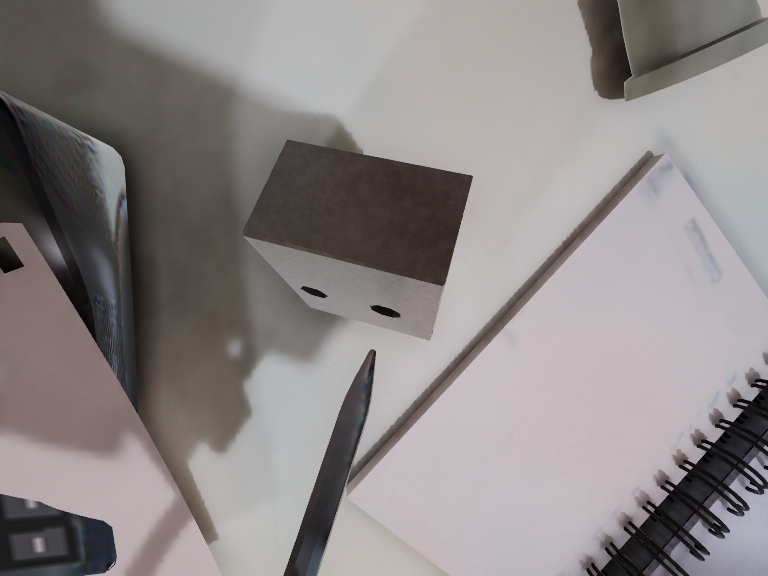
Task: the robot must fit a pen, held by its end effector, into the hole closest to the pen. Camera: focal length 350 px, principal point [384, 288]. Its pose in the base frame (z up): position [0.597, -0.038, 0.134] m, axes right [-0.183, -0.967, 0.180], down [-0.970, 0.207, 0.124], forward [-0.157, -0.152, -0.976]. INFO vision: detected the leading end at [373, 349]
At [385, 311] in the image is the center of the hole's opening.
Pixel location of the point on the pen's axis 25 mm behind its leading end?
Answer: [344, 443]
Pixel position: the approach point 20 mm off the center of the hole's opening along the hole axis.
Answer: [362, 383]
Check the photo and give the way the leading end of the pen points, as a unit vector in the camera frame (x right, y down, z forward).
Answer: [0.29, -0.92, 0.27]
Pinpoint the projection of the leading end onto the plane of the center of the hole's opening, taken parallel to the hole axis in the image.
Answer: [384, 314]
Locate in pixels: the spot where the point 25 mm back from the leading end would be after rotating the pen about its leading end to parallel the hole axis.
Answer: [344, 444]
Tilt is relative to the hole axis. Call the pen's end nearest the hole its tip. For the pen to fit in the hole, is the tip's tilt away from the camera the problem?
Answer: No
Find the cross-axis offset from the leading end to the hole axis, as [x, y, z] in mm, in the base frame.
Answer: [1.5, 0.0, 3.2]
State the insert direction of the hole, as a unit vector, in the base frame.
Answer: [0.78, -0.51, -0.36]
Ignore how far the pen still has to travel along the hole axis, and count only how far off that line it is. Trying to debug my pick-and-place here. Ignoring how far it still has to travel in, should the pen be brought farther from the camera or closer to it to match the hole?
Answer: Closer
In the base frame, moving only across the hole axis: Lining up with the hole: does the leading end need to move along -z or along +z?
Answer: +z
